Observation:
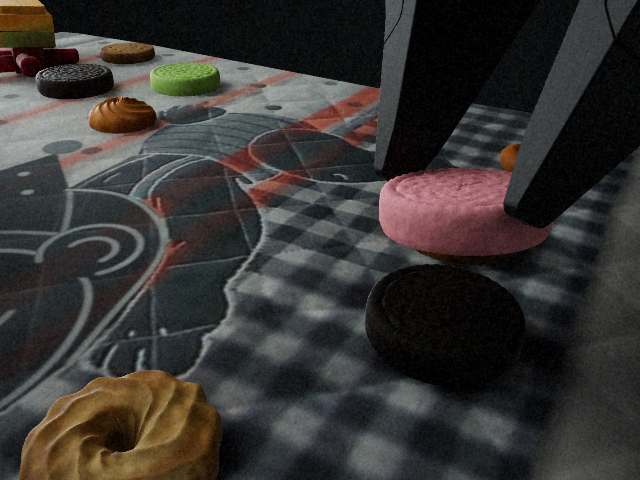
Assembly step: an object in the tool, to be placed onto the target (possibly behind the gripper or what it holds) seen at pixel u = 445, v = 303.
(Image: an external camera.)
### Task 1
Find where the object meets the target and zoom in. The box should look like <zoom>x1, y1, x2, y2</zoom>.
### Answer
<zoom>290, 110, 640, 460</zoom>
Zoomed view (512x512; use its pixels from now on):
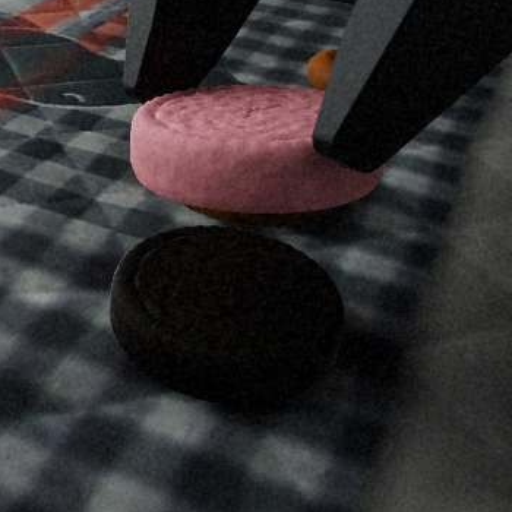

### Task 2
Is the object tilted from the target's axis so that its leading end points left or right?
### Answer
Right

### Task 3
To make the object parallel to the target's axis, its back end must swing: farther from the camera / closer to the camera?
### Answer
Closer

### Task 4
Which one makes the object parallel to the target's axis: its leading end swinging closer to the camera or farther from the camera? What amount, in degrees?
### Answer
10° farther

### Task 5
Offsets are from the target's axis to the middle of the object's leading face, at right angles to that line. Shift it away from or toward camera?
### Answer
Away

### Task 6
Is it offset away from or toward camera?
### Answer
Toward

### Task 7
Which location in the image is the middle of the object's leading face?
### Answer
(252, 170)

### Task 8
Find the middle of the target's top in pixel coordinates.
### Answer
(227, 282)

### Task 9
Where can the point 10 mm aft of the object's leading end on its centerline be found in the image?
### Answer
(255, 110)

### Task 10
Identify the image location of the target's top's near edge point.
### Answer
(214, 356)

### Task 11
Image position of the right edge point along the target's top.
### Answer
(345, 304)

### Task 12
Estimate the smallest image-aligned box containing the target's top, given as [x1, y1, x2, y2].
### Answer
[116, 222, 343, 360]

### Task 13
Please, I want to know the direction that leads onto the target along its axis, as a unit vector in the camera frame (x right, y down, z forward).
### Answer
[-0.02, 0.86, 0.51]

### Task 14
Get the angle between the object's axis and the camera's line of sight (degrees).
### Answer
71

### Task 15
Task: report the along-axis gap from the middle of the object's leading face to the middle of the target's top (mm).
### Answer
25

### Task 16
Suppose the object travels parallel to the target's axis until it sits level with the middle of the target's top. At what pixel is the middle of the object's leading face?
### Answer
(231, 293)
